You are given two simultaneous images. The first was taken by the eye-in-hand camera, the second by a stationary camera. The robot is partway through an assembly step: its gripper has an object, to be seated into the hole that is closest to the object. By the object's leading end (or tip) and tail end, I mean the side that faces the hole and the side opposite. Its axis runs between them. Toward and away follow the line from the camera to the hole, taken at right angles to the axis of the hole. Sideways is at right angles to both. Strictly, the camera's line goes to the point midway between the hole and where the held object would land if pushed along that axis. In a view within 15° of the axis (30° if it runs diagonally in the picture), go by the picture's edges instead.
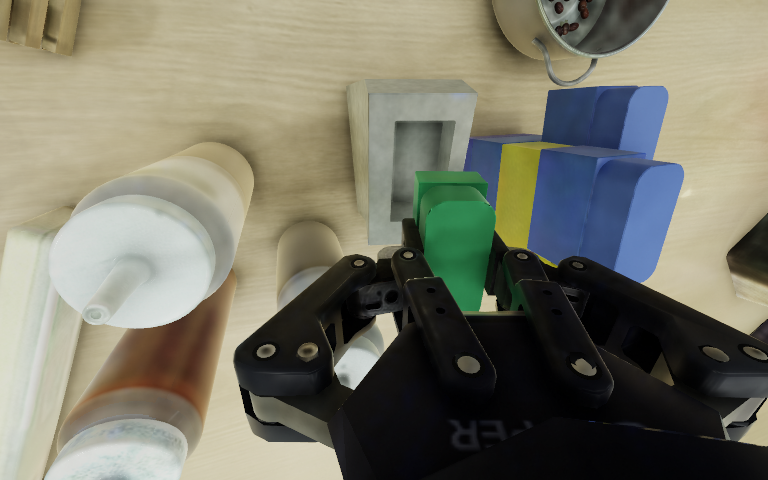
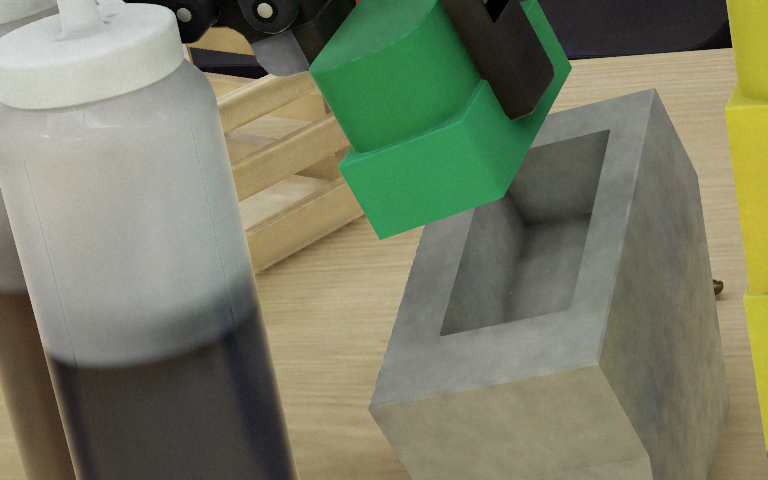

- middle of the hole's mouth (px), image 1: [419, 176]
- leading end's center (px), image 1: [440, 229]
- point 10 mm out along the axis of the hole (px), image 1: [423, 184]
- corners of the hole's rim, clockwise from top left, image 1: [394, 120], [456, 120], [439, 220], [390, 221]
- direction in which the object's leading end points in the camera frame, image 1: [-0.01, -0.45, 0.89]
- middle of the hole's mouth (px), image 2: [527, 229]
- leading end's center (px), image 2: [479, 150]
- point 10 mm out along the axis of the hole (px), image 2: [510, 198]
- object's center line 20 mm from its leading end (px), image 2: [437, 74]
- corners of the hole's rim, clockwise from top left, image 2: [489, 158], [610, 128], [570, 309], [438, 336]
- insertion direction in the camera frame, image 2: [0.44, 0.73, 0.53]
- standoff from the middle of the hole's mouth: 35 mm
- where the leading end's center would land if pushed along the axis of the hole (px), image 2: [541, 263]
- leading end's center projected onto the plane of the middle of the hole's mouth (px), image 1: [427, 195]
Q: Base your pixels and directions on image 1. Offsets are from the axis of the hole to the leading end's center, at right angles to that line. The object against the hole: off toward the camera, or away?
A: away
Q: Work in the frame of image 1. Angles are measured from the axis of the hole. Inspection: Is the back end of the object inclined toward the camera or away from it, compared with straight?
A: The back end is inclined 13° toward the camera.
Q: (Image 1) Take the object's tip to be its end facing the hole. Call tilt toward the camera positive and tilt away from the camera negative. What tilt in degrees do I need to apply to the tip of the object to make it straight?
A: +13°
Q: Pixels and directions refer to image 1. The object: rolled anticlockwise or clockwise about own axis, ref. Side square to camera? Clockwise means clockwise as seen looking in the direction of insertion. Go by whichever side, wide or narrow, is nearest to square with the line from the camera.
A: clockwise
